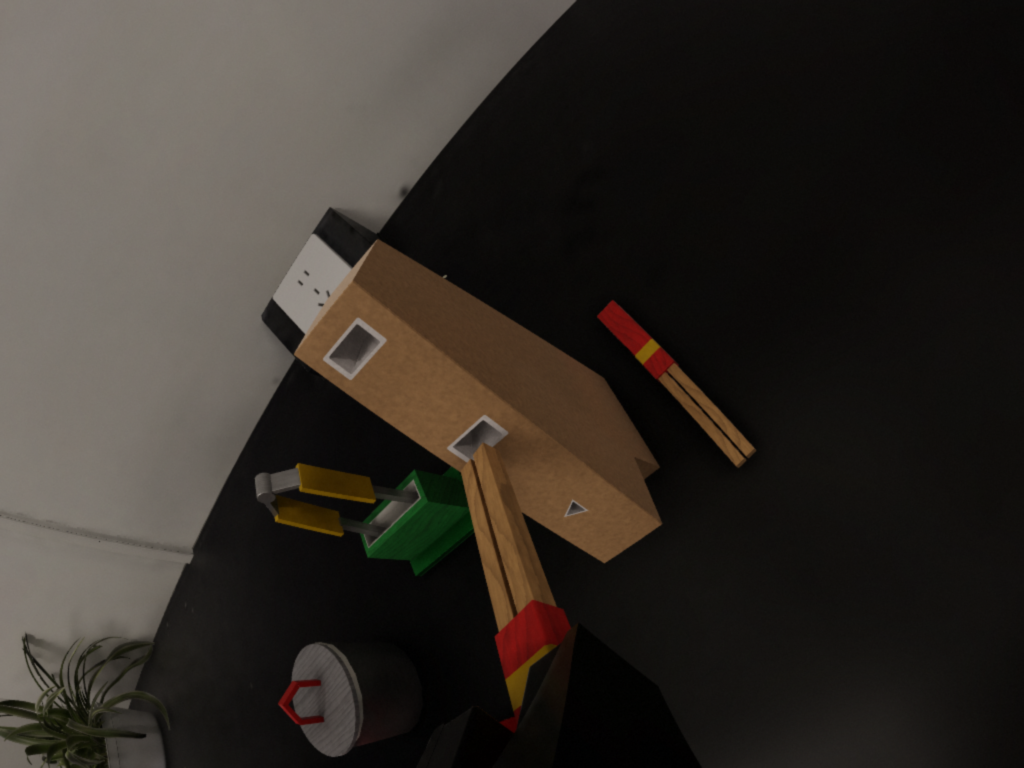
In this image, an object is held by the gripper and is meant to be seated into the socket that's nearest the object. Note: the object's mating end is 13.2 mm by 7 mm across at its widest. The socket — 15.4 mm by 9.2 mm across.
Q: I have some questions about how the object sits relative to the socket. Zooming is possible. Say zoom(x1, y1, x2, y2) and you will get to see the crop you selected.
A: zoom(410, 350, 610, 550)
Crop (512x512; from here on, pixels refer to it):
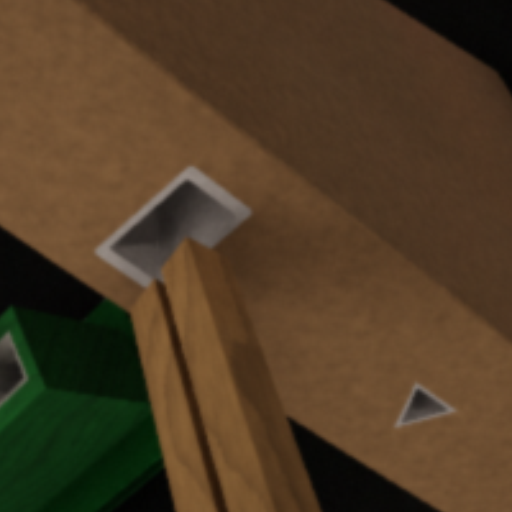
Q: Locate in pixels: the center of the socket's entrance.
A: (172, 232)
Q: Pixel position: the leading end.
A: (179, 284)
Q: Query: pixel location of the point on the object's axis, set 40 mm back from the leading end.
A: (239, 490)
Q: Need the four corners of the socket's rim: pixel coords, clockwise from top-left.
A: (108, 248), (187, 178), (237, 216), (159, 283)
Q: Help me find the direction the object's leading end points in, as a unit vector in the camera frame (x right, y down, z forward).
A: [-0.21, -0.41, 0.89]
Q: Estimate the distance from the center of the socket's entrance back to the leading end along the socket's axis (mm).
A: 8 mm
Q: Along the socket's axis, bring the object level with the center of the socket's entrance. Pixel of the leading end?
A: (176, 245)
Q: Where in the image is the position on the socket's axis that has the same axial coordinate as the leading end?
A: (174, 271)
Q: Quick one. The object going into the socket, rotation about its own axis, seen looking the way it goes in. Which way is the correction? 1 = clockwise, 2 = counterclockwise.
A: 1
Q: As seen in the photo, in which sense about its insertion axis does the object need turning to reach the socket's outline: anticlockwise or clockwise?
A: clockwise
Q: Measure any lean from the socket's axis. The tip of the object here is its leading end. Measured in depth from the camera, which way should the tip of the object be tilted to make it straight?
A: Toward the camera
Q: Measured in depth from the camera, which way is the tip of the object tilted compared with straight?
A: Away from the camera
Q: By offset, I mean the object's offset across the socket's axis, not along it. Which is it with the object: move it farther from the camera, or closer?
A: Move it closer to the camera, 2 mm.
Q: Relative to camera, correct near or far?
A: Near
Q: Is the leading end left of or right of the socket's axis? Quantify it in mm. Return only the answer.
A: 0 mm
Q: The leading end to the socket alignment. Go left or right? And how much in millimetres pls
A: 0 mm
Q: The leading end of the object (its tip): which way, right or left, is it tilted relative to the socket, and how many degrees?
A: Left, 7°
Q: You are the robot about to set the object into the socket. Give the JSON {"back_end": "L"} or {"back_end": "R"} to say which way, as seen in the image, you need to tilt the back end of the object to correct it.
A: {"back_end": "L"}
